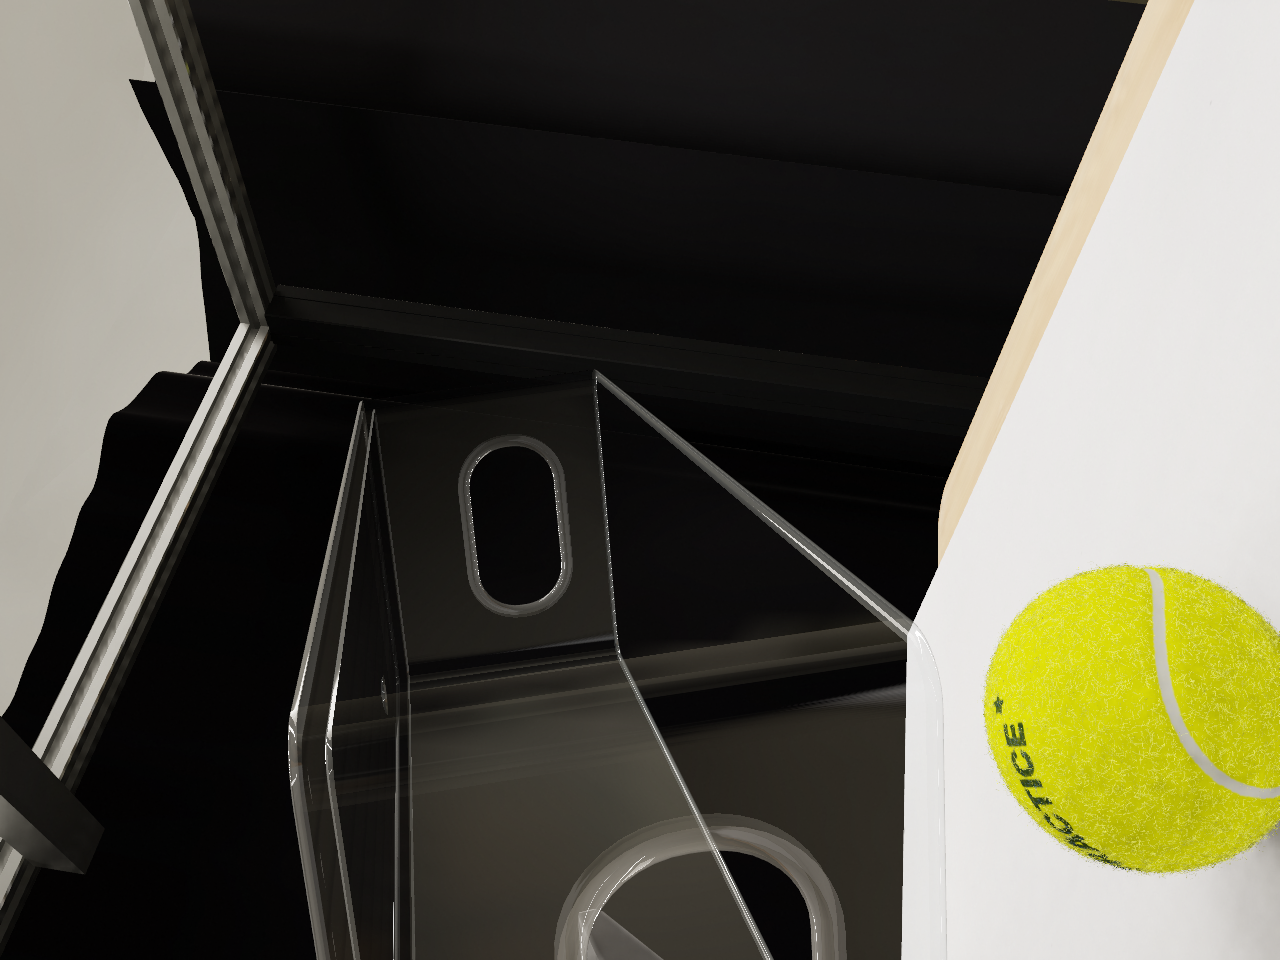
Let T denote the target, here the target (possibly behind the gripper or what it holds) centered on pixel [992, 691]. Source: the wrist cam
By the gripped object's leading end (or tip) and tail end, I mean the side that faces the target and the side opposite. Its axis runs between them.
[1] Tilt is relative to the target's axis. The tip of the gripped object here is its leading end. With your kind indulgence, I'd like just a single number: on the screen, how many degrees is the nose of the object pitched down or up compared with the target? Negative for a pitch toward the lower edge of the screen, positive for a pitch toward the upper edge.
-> +16°
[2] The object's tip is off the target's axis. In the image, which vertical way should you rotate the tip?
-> Down
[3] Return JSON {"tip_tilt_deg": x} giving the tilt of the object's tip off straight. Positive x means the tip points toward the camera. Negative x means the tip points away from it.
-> {"tip_tilt_deg": -11}
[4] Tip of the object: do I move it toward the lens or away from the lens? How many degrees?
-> Toward the lens, 11°
